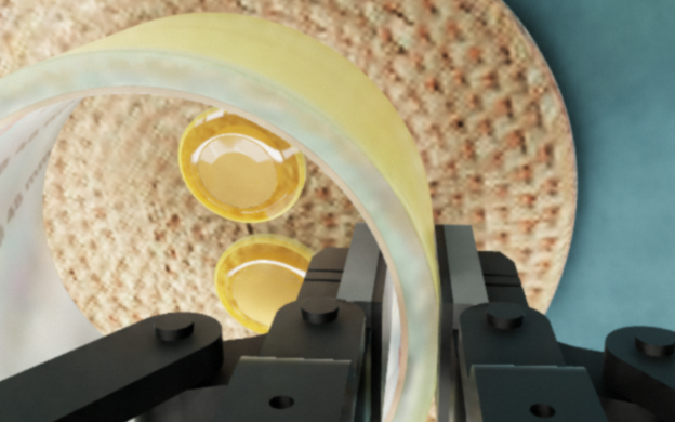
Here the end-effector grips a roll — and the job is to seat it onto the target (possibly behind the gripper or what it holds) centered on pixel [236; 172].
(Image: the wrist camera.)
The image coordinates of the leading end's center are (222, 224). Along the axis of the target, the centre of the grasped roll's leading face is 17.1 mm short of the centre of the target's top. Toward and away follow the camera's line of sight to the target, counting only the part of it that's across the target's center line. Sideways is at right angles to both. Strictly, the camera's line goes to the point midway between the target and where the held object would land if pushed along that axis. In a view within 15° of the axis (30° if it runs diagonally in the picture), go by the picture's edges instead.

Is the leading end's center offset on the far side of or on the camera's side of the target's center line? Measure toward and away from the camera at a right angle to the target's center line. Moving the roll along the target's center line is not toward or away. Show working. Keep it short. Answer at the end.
Leading end at (222, 224), target at (236, 172)
Gap along the axis ≈ 17.1 mm
Pushed straight on, it lands at (246, 186)
Its miss has a component of 6.9 px away from the camera
Scale that way ≈ 3.64 px/mm
Offset = 6.9 / 3.64 = 1.9 mm
So: far side
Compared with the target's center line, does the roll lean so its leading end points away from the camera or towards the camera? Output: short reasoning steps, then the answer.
Leading end at (222, 224)
30 mm back along its center line: (188, 281)
If it were straight, that would be at (170, 309)
The difference has a component of 29.8 px towards the camera
At about 4.22 px/mm, that's 29.8 / 4.22 = 7.1 mm
Its back end leans asin(7.1 / 30) = 14° that way, so its leading end points away from the camera
So: away
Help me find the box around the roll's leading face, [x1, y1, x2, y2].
[14, 14, 431, 408]
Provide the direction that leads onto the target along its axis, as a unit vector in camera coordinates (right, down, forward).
[0.16, -0.47, 0.87]
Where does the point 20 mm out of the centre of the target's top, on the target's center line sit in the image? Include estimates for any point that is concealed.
(207, 217)
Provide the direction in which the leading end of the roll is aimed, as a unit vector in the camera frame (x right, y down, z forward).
[0.03, -0.29, 0.96]
